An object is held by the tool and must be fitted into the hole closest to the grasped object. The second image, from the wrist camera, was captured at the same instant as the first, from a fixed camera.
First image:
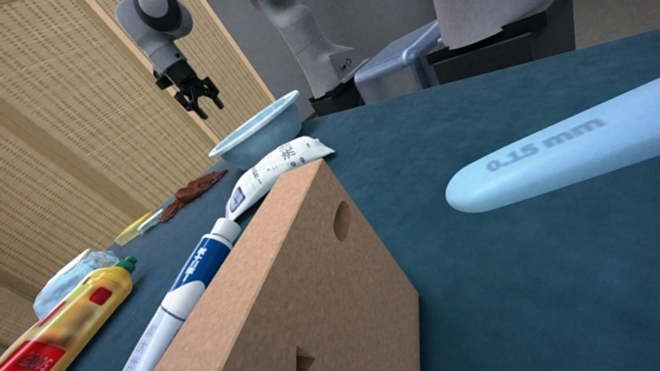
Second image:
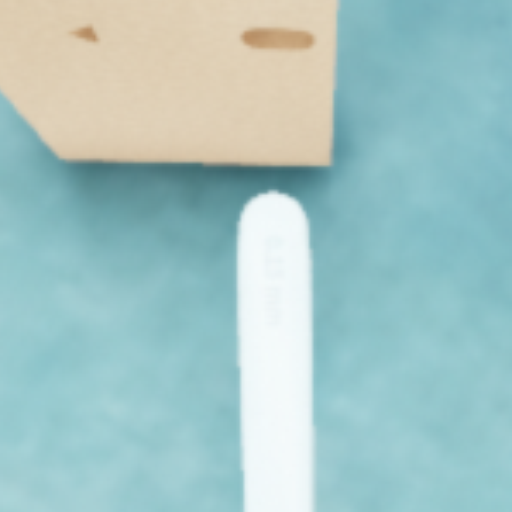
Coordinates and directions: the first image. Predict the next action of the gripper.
Swing the object's rear end 8° down in the image and 6° away from the camera, pivoting on its leading end. Then slide it straight in.
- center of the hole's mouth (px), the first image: (343, 220)
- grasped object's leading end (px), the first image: (446, 198)
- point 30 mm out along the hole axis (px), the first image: (433, 199)
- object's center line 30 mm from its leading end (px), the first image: (597, 143)
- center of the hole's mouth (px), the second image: (278, 39)
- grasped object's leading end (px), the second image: (273, 194)
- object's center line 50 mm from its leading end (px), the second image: (272, 420)
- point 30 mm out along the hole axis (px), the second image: (275, 177)
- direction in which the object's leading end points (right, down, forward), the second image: [-0.01, -0.98, 0.19]
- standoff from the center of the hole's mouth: 33 mm
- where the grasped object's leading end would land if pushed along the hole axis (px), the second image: (276, 40)
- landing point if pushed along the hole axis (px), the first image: (343, 221)
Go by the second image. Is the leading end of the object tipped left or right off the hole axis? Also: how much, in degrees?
left, 1°
